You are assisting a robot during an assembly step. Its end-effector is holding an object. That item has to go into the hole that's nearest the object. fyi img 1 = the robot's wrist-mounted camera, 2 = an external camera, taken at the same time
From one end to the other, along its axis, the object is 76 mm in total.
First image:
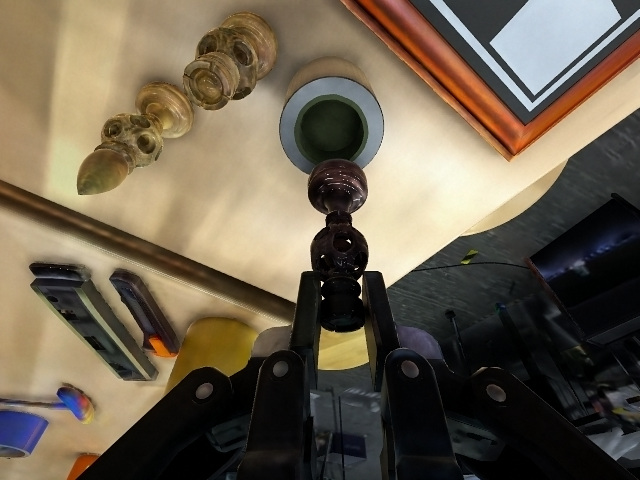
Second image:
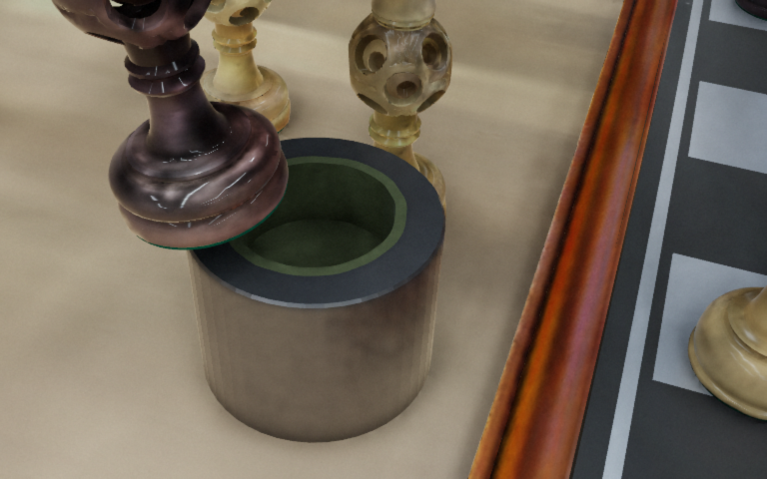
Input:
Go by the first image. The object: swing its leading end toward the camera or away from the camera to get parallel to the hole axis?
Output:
away
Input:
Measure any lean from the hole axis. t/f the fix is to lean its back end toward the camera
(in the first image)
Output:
true
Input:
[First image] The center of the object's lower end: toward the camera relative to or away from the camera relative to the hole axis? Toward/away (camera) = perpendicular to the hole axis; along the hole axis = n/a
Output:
away
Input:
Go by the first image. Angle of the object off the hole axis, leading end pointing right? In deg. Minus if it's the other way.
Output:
1.6
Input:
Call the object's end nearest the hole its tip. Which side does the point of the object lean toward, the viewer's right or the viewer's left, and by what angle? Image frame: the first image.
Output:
The viewer's right, 1.6°
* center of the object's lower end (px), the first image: (337, 182)
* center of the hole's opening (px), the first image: (331, 134)
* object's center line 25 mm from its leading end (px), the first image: (338, 217)
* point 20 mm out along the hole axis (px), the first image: (333, 152)
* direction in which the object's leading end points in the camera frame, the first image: [0.01, -0.78, 0.63]
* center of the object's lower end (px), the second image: (207, 193)
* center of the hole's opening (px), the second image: (315, 211)
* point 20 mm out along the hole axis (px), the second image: (313, 128)
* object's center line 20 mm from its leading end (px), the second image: (178, 103)
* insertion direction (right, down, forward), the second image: [-0.04, 0.75, 0.67]
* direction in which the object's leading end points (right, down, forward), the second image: [0.11, 0.72, 0.68]
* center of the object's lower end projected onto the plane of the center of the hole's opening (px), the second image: (213, 239)
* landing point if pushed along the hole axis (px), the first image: (336, 171)
